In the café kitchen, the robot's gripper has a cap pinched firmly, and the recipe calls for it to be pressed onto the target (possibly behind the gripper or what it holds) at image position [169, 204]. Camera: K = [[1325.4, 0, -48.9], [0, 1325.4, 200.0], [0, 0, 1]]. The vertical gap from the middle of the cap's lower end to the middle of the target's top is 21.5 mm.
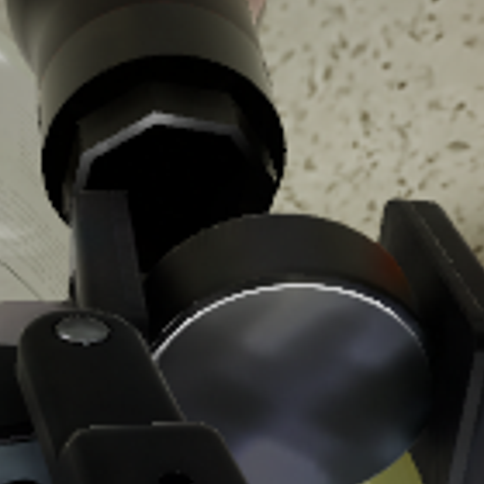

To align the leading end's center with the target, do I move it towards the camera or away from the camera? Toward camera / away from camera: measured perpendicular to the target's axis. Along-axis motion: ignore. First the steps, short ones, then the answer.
Leading end at [268, 327], target at [169, 204]
Gap along the axis ≈ 21.5 mm
Pushed straight on, it lands at [242, 222]
Its miss has a component of 32.4 px away from the camera
Scale that way ≈ 6.44 px/mm
Offset = 32.4 / 6.44 = 5.0 mm
Final answer: Towards
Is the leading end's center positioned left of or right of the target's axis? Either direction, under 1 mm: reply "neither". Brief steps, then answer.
Leading end at [268, 327], target at [169, 204]
Gap along the axis ≈ 21.5 mm
Pushed straight on, it lands at [242, 222]
Its miss has a component of 67.3 px right
Scale that way ≈ 7.94 px/mm
Offset = 67.3 / 7.94 = 8.5 mm
Final answer: Right
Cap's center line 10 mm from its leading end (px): [281, 383]
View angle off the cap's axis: 38°
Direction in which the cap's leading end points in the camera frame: [0.06, -0.53, 0.85]
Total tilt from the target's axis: 2°
